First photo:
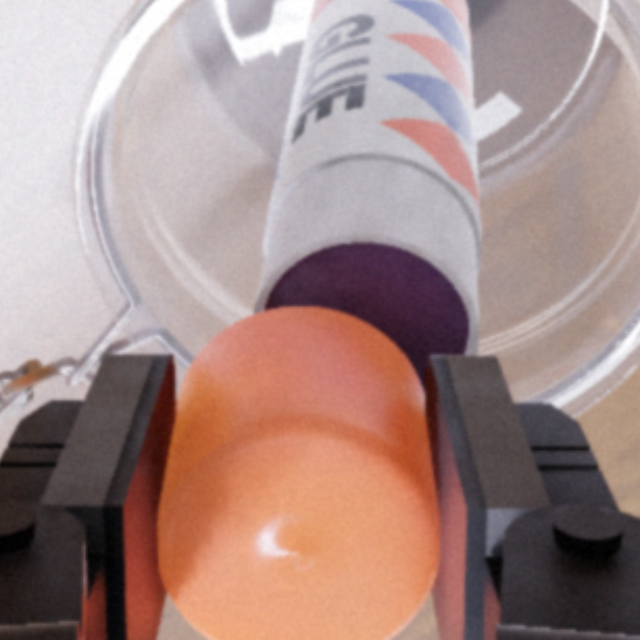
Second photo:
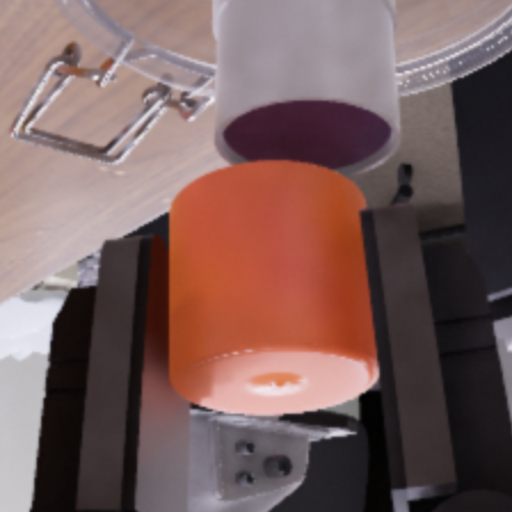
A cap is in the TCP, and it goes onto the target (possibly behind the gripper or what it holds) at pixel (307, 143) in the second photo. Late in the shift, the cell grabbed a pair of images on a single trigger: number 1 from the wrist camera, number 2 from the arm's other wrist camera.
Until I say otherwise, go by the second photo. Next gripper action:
Tilt the cap's tail end 3° left and 8° away from the camera, pivoting on its leading end. Shift the cap 5.5 mm right and 7.5 mm toward the camera. Then slide it straight on.
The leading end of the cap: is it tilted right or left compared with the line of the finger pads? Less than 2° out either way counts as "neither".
neither
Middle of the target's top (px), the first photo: (364, 334)
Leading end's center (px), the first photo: (301, 421)
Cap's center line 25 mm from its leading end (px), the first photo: (298, 553)
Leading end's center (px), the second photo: (267, 214)
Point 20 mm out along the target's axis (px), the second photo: (309, 286)
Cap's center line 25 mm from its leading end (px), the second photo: (276, 386)
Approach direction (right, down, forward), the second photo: [0.02, -0.90, 0.43]
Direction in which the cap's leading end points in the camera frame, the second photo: [-0.03, -0.83, 0.55]
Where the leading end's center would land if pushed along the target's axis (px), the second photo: (267, 168)
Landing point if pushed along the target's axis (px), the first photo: (306, 383)
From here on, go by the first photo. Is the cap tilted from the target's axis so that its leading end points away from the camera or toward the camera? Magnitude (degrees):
Away, 8°
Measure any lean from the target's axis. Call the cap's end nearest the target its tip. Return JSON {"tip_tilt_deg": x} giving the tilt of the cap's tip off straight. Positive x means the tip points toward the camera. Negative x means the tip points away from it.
{"tip_tilt_deg": -8}
